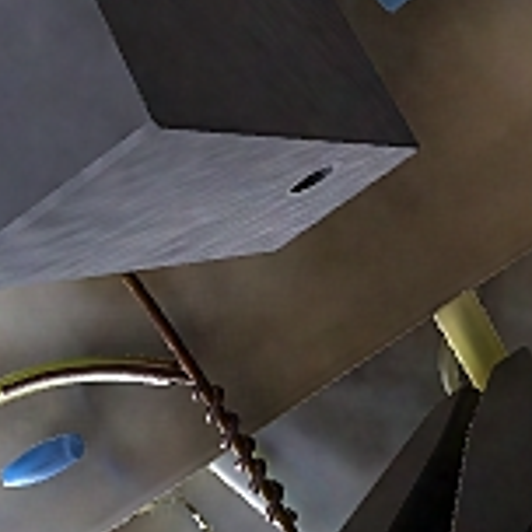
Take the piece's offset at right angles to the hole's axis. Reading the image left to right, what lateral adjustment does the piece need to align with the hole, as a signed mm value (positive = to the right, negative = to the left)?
-6 mm

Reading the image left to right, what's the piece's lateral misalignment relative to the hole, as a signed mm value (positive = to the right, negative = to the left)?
+6 mm

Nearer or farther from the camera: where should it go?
nearer
